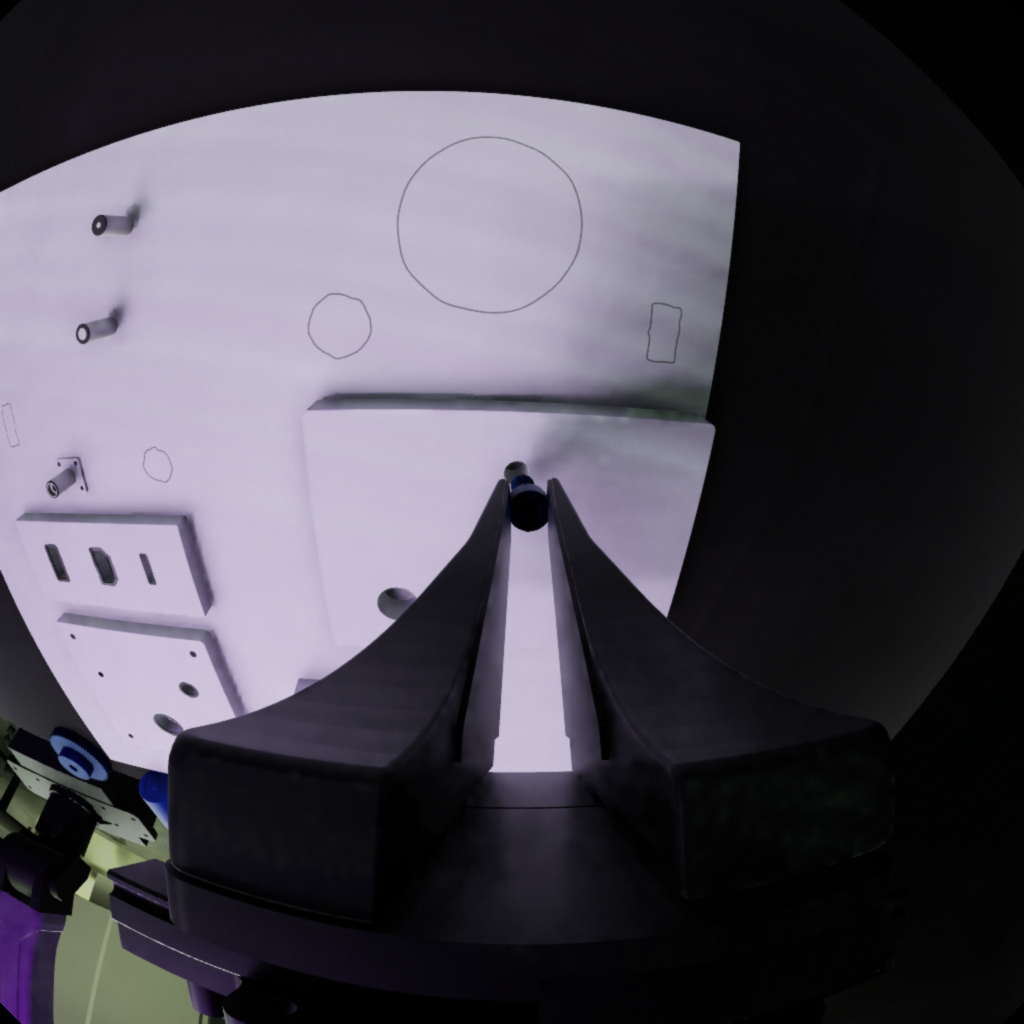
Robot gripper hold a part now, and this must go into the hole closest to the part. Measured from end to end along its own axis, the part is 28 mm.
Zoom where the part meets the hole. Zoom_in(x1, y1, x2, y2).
zoom_in(480, 440, 590, 550)
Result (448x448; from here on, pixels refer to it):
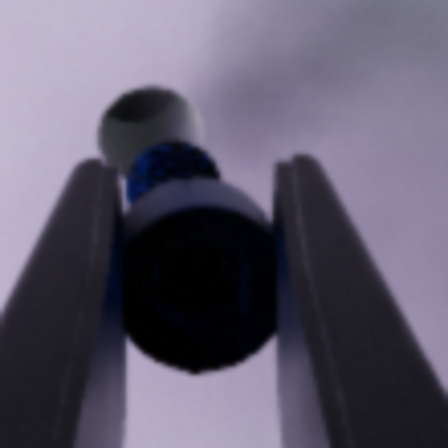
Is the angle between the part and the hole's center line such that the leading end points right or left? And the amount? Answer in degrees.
0 degrees
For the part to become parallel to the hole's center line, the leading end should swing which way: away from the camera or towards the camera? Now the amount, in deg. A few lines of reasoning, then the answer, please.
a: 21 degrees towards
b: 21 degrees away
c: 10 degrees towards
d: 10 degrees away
If it were straight, the part would be seen about 26° from end-on
It's seen about 16° from end-on
Its tail end leans 26 - 16 = 10° towards the camera, so its leading end points away from the camera
Answer: c
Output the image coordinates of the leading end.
(172,185)
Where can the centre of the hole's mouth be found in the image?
(150,135)
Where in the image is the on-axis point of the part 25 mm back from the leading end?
(199,279)
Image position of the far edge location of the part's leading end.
(185,230)
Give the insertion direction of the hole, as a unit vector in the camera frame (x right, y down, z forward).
[-0.10, -0.46, 0.88]
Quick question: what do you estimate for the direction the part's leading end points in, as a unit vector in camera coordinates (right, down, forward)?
[-0.05, -0.31, 0.95]
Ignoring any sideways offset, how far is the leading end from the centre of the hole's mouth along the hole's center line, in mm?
10.3 mm
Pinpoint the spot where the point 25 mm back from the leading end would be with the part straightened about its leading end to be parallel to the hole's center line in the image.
(215,331)
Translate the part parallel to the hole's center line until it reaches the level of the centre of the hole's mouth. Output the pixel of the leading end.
(158,136)
